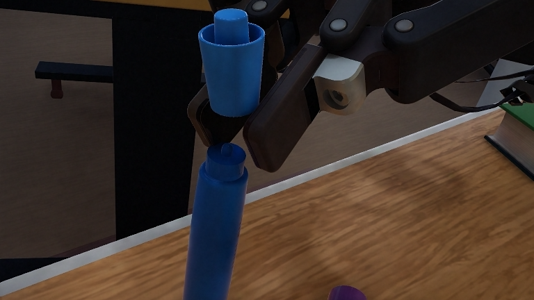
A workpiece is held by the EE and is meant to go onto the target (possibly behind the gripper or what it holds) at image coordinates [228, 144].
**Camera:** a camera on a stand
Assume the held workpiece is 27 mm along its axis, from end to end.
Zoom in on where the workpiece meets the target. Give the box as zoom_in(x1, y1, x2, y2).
zoom_in(150, 0, 330, 180)
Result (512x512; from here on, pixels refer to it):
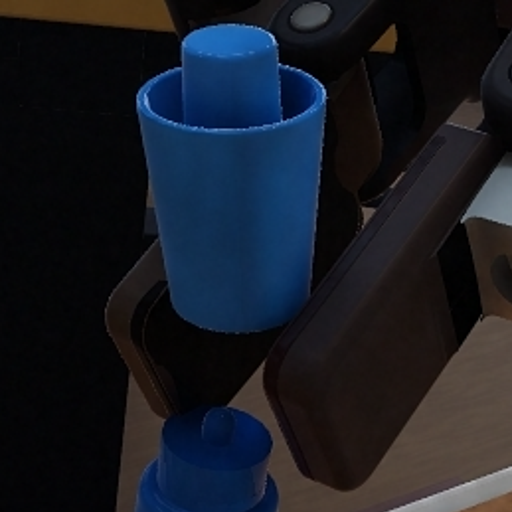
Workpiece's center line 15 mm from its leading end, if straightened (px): [260, 164]
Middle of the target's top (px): [221, 411]
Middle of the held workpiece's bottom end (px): [240, 297]
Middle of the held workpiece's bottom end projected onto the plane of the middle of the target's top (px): [223, 410]
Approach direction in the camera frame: [-0.17, 0.81, 0.57]
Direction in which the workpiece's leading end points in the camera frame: [0.00, 0.81, 0.59]
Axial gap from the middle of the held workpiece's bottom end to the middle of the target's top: 14 mm
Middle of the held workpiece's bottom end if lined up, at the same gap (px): [238, 298]
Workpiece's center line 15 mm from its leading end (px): [234, 163]
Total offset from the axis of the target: 0 mm
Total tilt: 9.6 degrees
